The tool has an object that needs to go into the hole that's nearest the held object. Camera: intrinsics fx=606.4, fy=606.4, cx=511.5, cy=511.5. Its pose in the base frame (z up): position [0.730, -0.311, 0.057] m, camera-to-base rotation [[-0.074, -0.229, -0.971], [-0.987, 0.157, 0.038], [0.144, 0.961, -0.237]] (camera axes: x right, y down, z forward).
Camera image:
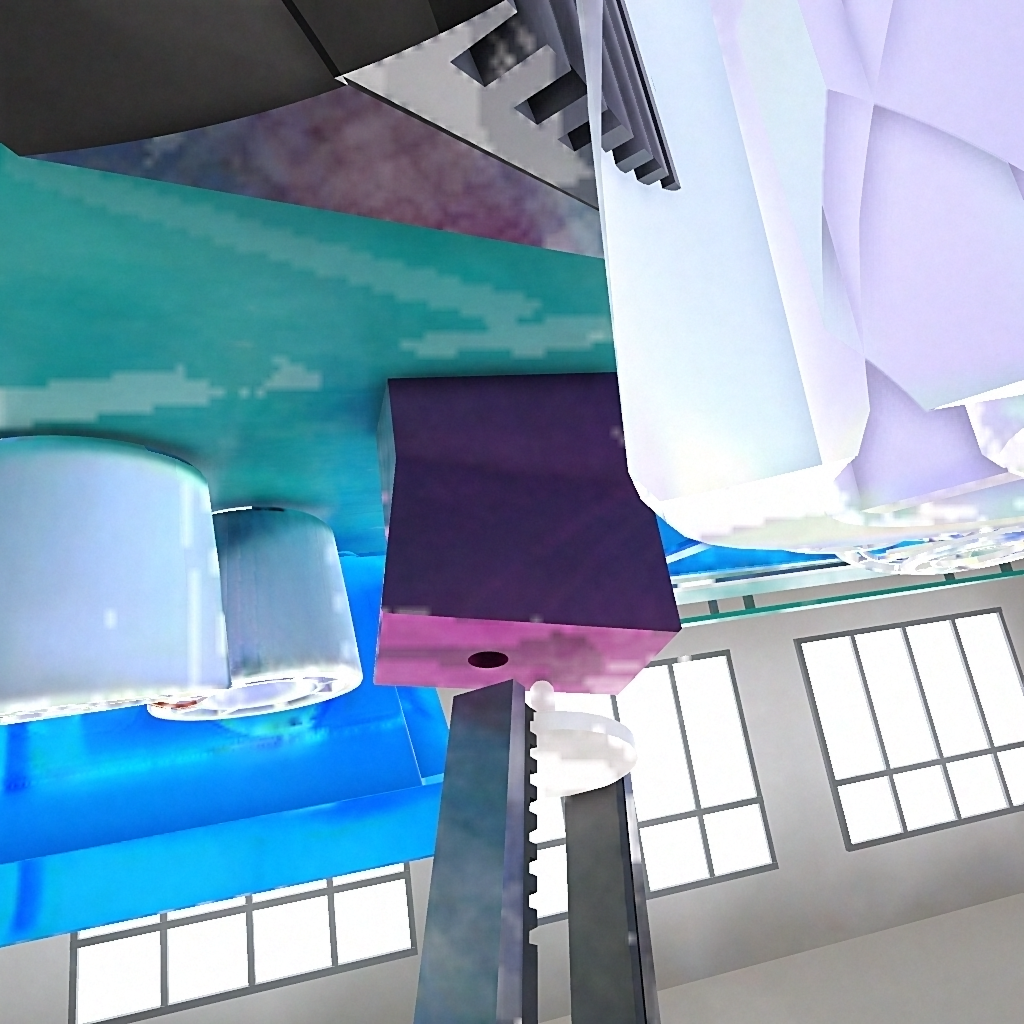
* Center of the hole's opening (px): (488, 660)
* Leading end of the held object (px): (541, 684)
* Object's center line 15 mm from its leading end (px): (547, 760)
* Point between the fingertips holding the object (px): (549, 737)
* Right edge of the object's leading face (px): (553, 683)
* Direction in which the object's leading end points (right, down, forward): [-0.04, -0.73, 0.68]
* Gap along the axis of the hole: 0.9 mm
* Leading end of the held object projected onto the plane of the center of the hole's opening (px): (541, 679)

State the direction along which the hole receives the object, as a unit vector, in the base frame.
[-0.40, -0.06, -0.91]

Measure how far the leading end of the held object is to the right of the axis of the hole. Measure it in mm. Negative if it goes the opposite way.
10.0

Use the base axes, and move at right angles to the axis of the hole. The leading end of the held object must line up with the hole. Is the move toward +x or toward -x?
+x

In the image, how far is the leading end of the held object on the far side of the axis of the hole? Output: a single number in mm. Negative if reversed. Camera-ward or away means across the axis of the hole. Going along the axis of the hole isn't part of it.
10.9

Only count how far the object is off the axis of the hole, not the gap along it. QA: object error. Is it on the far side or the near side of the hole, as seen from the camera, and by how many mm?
Far side, 10.9 mm

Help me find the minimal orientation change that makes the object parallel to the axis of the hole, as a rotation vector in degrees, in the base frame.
[-1, -6, 1]

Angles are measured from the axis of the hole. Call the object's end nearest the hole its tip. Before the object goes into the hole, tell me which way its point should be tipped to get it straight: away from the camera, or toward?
Toward
